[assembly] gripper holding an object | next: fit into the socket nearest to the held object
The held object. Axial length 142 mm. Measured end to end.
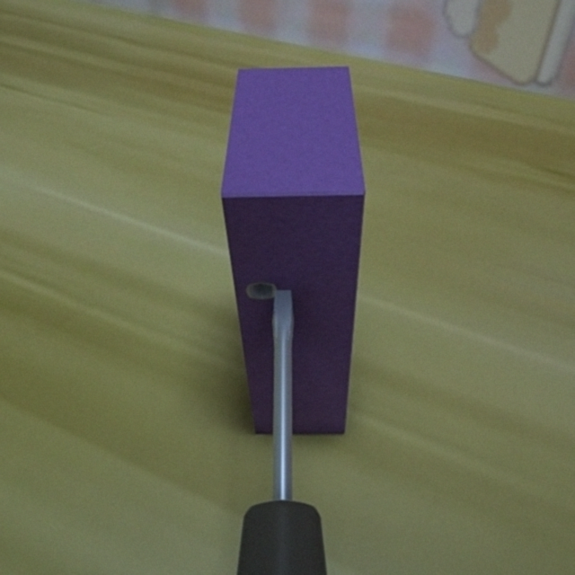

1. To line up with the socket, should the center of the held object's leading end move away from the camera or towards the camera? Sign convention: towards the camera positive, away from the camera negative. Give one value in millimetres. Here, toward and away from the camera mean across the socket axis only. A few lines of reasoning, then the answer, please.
Leading end at [283, 291], socket at [261, 291]
Gap along the axis ≈ 2.3 mm
Pushed straight in, it lands at [283, 283]
Its miss has a component of 8.5 px towards the camera
Scale that way ≈ 3.1 px/mm
Offset = 8.5 / 3.1 = 2.7 mm
So: -2.7
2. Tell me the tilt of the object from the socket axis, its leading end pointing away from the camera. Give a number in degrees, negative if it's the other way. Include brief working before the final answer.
If it were straight, the object would be seen about 47° from end-on
It's seen about 53° from end-on
Its tail end leans 53 - 47 = 6° away from the camera, so its leading end points towards the camera
So: -6
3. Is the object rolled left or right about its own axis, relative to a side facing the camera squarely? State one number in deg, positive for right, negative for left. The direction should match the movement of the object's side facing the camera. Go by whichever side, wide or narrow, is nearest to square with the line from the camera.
-3
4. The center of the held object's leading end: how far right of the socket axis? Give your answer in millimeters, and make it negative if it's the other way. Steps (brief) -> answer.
Leading end at [283, 291], socket at [261, 291]
Gap along the axis ≈ 2.3 mm
Pushed straight in, it lands at [283, 283]
Its miss has a component of 21.3 px right
Scale that way ≈ 4.56 px/mm
Offset = 21.3 / 4.56 = 4.7 mm
So: 4.7
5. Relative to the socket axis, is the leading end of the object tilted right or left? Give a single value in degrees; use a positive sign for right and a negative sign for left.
-1
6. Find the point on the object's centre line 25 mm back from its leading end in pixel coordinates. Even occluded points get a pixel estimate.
[282, 397]
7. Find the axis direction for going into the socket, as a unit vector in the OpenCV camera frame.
[0.01, -0.73, 0.68]
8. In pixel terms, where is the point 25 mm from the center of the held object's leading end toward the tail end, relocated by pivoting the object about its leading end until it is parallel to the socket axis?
[281, 390]
